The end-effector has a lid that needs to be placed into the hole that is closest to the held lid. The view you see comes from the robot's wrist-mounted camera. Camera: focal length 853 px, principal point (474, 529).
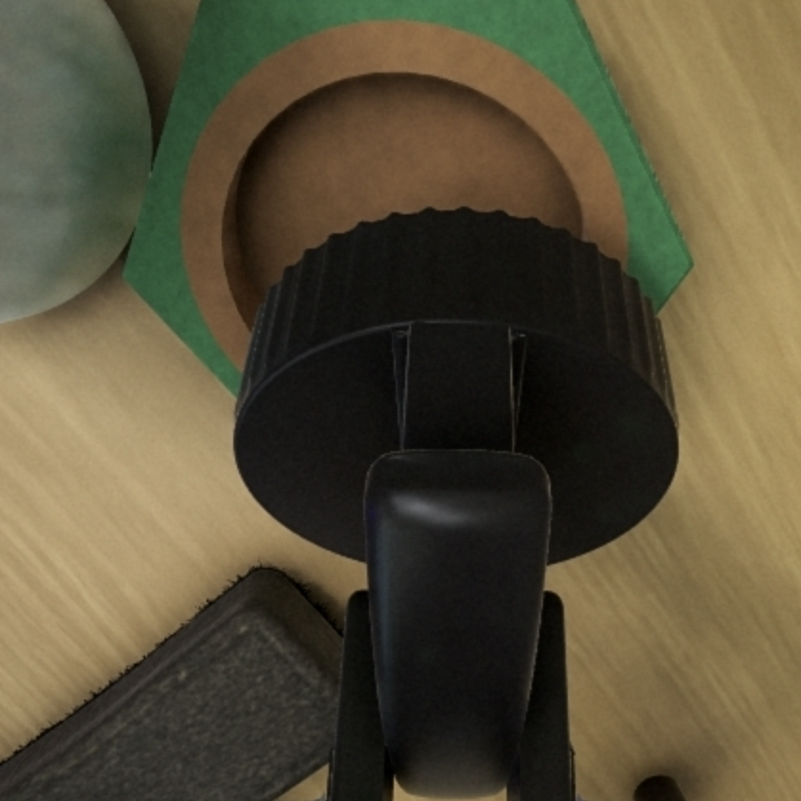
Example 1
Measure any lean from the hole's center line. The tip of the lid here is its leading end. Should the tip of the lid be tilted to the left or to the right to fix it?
The tip should be tilted to the right.
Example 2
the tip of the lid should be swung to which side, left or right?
right
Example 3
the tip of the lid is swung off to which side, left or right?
left
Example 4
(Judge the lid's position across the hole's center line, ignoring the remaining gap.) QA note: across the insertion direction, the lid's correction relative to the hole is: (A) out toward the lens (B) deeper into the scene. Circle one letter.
A
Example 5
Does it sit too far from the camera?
Yes.
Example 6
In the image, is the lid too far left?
No
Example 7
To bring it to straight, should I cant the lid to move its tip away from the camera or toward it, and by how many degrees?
Tip away from the camera, 17.5°
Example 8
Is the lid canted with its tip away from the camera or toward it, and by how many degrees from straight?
Tip toward the camera, 17.5°
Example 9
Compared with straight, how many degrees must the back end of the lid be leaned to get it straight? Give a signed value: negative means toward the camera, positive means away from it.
-17.5°
